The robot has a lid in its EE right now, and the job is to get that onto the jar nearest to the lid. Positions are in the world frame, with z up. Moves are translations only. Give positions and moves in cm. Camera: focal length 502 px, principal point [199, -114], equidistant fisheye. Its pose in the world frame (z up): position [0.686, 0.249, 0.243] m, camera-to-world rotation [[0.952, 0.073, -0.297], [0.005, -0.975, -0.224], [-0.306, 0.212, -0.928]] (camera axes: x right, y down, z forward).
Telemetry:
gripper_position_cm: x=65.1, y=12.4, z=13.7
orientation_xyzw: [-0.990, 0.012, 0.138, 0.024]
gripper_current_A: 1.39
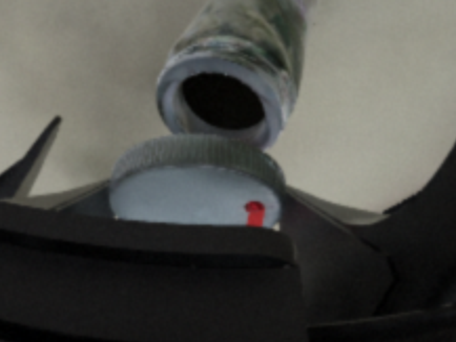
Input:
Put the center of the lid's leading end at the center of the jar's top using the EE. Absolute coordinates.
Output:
x=65.0, y=13.4, z=11.2
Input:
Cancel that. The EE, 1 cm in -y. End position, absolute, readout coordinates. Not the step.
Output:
x=65.1, y=11.4, z=13.7
